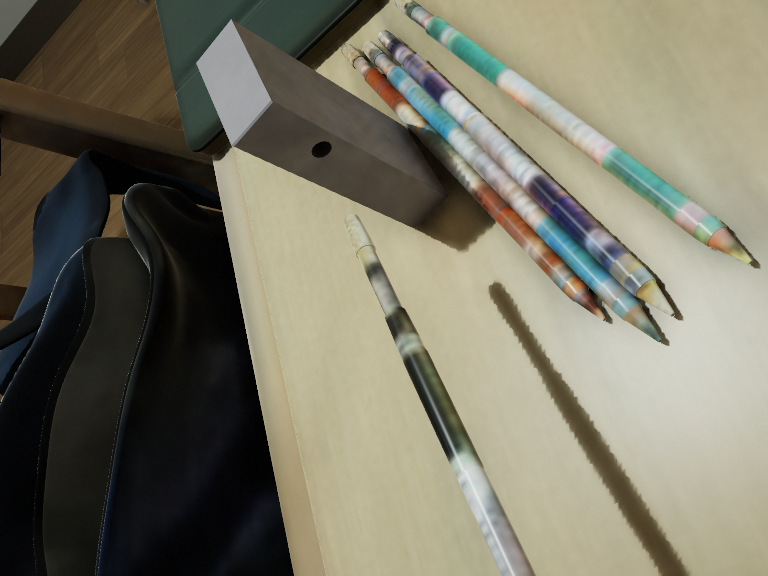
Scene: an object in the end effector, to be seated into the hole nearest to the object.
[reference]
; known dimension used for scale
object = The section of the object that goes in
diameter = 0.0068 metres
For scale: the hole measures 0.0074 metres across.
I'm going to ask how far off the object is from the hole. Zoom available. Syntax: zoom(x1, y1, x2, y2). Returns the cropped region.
zoom(230, 110, 400, 280)
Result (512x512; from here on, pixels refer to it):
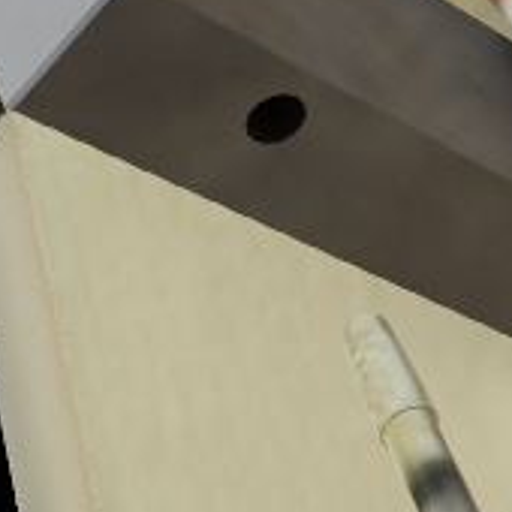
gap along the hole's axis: 27.1 mm
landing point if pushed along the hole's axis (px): (277, 164)

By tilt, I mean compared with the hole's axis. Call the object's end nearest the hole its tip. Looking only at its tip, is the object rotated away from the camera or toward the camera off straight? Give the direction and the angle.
Away from the camera, 3°

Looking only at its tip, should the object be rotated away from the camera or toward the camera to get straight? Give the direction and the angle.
Toward the camera, 3°
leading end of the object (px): (362, 328)
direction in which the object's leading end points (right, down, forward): [-0.35, -0.74, 0.57]
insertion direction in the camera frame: [-0.39, -0.76, 0.52]
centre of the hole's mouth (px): (276, 119)
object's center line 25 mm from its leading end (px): (440, 494)
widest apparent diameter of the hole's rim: 64 px
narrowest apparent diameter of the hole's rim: 44 px

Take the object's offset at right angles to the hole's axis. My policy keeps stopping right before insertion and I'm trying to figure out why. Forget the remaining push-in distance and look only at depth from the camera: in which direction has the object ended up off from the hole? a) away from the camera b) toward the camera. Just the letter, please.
a

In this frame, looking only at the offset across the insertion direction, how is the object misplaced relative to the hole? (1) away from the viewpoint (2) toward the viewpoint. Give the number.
1
